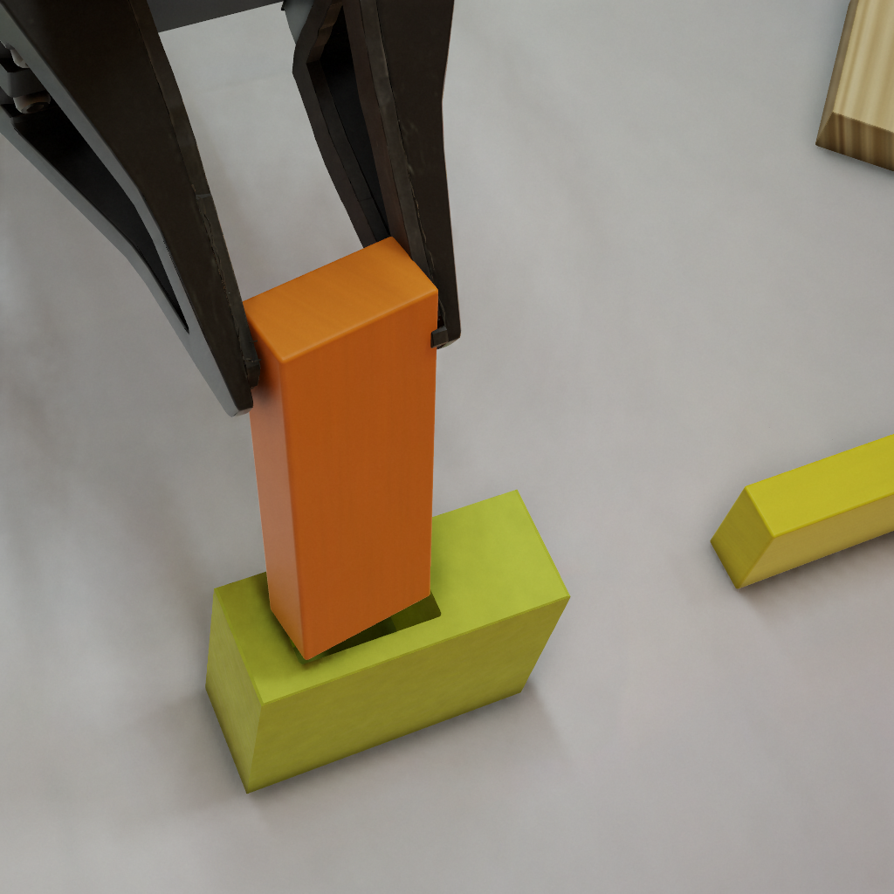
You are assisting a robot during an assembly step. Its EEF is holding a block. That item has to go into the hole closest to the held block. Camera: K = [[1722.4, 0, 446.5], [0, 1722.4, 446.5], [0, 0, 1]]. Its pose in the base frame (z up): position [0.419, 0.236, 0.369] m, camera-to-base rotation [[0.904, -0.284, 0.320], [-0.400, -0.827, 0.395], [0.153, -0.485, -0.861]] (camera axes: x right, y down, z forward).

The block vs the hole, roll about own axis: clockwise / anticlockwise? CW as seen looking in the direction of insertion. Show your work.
Across its lower end, its midline runs from [287, 635] to [412, 570]
Matched to the hole, that would run from [282, 627] to [417, 577]
So it's rolled about 8° anticlockwise
So: Anticlockwise
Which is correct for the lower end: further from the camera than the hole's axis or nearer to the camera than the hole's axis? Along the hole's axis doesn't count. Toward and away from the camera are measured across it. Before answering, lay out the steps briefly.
Lower end at [350, 602], hole at [356, 604]
Gap along the axis ≈ 5.0 mm
Pushed straight in, it lands at [348, 612]
Its miss has a component of 10.0 px nearer to the camera
Scale that way ≈ 4.58 px/mm
Offset = 10.0 / 4.58 = 2.2 mm
So: Nearer
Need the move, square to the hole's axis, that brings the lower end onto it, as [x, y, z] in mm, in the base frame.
[2.3, 1.0, 0.0]
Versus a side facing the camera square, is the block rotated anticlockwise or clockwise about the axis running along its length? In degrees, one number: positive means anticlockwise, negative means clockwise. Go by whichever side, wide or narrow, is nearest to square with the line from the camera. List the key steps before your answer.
Across its lower end, its midline runs from [287, 635] to [412, 570]
Square to the camera, that would run from [277, 605] to [423, 599]
So it's rolled about 29° anticlockwise
So: 29
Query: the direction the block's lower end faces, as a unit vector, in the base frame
[0.06, -0.18, -0.98]
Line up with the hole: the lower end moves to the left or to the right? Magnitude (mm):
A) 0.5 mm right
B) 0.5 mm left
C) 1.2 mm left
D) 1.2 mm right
D
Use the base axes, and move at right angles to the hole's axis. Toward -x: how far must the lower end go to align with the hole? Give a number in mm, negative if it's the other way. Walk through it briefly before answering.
Move to the right ≈ 1.2 mm, along [0.81, -0.58, 0.00]
Move further from the camera ≈ 2.2 mm, along [0.58, 0.81, 0.00]
x: 1.2 × 0.81 + 2.2 × 0.58 = 2.2 mm
So: -2.2
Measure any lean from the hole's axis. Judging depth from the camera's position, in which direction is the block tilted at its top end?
Away from the camera's position
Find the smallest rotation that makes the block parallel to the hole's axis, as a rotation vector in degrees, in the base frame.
[10, 3, 0]
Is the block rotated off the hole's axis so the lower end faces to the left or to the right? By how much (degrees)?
9° right
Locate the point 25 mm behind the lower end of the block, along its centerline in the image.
[347, 529]
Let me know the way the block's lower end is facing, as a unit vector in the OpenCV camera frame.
[-0.02, 0.61, 0.79]
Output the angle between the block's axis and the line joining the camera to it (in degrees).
32
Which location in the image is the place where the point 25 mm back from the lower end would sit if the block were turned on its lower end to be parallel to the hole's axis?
[364, 547]
